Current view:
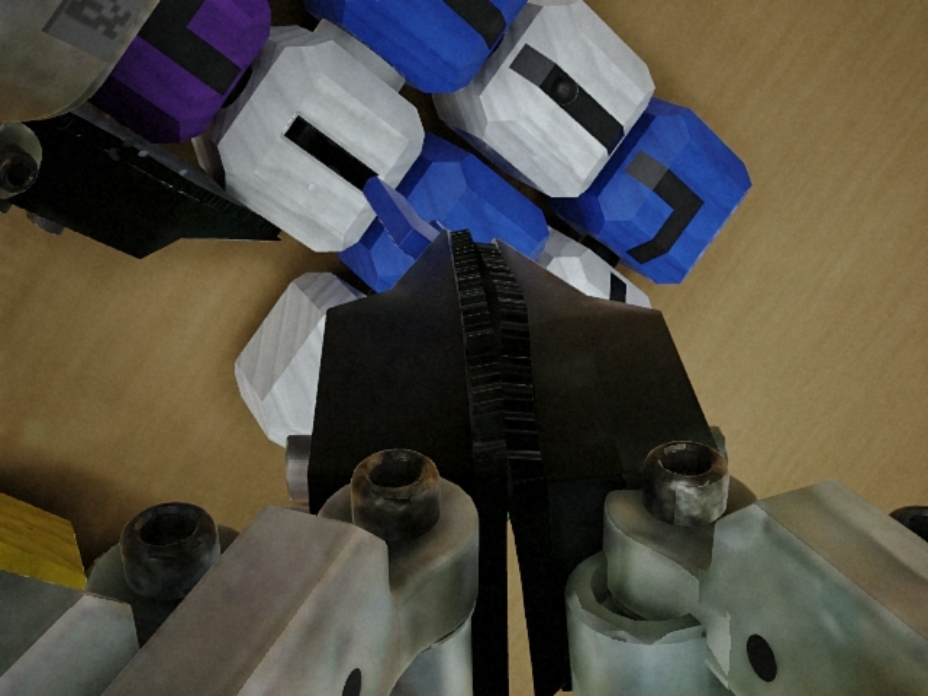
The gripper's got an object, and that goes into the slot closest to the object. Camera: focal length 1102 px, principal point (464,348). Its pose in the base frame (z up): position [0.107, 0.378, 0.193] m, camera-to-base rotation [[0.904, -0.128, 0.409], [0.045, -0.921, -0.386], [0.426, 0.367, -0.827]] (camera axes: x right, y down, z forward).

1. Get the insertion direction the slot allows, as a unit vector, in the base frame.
[0.00, 0.00, -1.00]
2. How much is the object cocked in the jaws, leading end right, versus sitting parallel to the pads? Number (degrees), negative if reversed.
-15
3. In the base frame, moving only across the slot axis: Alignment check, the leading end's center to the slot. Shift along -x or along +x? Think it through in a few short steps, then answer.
Move right ≈ -1.0 mm, along [1.00, 0.05, 0.00]
Move toward the bottom of the picture ≈ -1.2 mm, along [0.05, -1.00, 0.00]
x: -1.0 × 1.0 + -1.2 × 0.05 = -1.1 mm
So: -x
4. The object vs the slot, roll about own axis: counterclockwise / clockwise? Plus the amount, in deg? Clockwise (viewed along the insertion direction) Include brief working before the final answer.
Across its leading end, its midline runs from (402,215) to (411,203)
Matched to the slot, that would run from (402,215) to (411,203)
So it's rolled about 0°
So: 0 degrees
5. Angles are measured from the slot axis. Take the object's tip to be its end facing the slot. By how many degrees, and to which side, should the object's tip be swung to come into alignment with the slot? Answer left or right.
8 degrees, left
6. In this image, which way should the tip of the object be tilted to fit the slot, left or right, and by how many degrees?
Left, 8 degrees
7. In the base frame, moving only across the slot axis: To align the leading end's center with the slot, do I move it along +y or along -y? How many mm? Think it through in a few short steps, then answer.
Move right ≈ -1.0 mm, along [1.00, 0.05, 0.00]
Move toward the bottom of the picture ≈ -1.2 mm, along [0.05, -1.00, 0.00]
y: -1.0 × 0.05 + -1.2 × -1.0 = 1.2 mm
So: 1.2 mm +y
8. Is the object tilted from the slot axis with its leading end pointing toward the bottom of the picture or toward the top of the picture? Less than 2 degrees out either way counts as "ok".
Up
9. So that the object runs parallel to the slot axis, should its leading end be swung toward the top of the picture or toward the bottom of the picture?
Down
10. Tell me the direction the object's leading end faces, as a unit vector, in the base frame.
[0.14, 0.08, -0.99]
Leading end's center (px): (407,209)
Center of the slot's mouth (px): (333,156)
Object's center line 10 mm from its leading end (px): (426,235)
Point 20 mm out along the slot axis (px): (379,187)
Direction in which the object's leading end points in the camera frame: [-0.29, -0.45, 0.84]
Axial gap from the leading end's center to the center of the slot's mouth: 27.7 mm
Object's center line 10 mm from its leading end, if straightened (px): (436,229)
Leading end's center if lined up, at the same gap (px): (400,201)
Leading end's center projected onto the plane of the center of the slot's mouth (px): (339,162)
